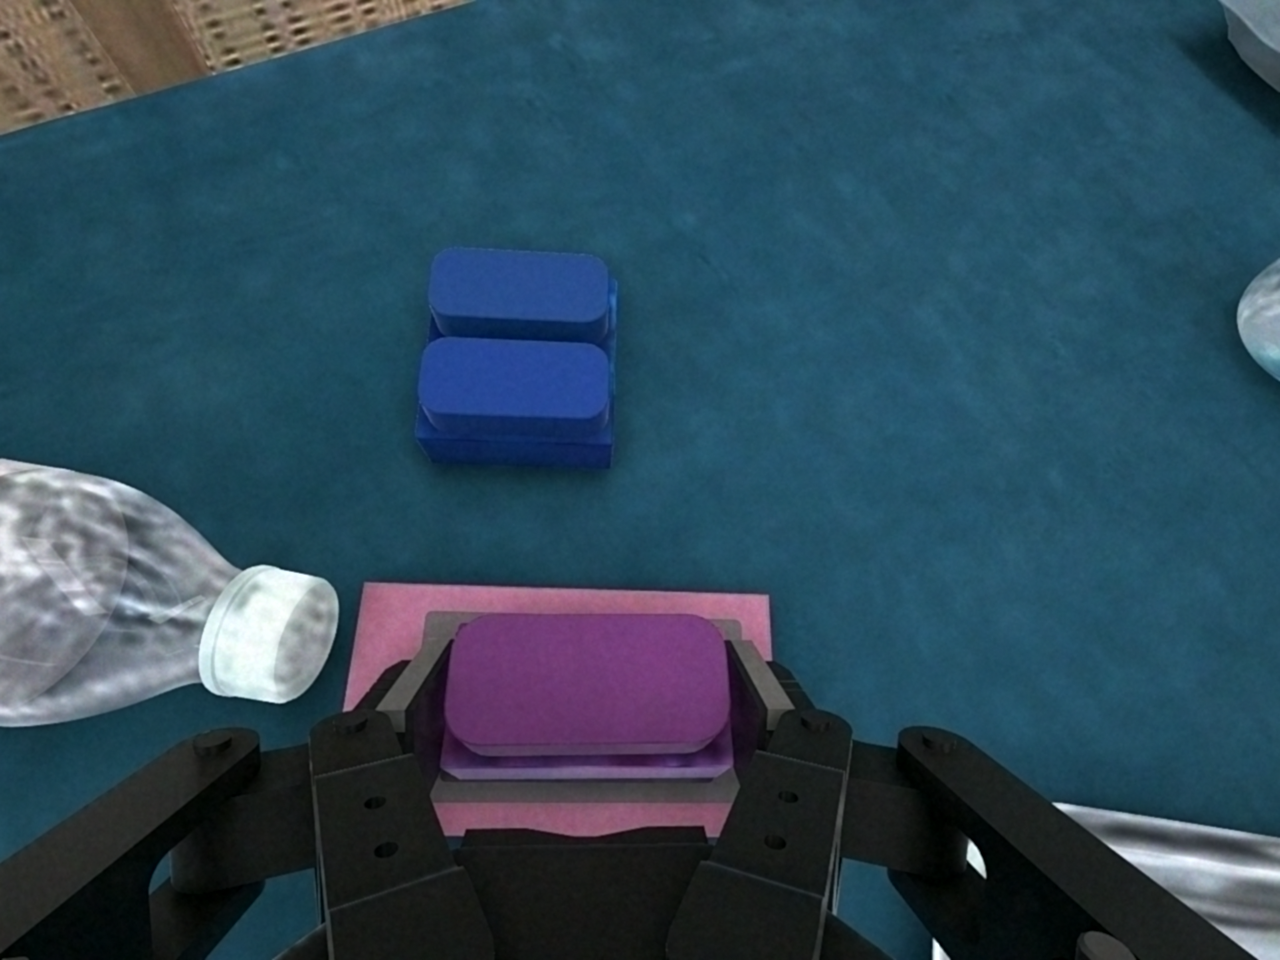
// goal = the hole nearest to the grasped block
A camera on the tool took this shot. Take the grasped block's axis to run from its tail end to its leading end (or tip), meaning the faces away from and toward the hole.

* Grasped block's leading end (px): (591, 711)
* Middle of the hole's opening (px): (582, 705)
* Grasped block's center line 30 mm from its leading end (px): (593, 682)
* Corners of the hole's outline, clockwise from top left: (456, 628), (711, 635), (714, 784), (439, 781)
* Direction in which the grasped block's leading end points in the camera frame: [-0.07, 0.51, 0.86]
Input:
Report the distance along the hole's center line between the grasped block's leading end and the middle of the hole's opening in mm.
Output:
Hard to tell from nearly end-on: probably 0 to 9 mm. A side view would settle it.
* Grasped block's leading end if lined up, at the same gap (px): (581, 705)
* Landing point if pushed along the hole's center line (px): (591, 711)
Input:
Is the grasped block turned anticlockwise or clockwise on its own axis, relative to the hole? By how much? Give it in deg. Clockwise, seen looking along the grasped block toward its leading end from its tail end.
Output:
Anticlockwise, 1°
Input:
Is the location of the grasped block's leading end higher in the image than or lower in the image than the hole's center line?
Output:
Lower
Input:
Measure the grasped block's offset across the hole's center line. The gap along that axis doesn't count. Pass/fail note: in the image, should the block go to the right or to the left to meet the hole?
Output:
To the left
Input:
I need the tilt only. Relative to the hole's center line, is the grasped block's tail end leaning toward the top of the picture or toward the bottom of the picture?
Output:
Up
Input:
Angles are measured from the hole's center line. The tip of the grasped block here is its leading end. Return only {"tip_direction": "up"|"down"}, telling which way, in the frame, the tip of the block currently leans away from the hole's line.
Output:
{"tip_direction": "down"}
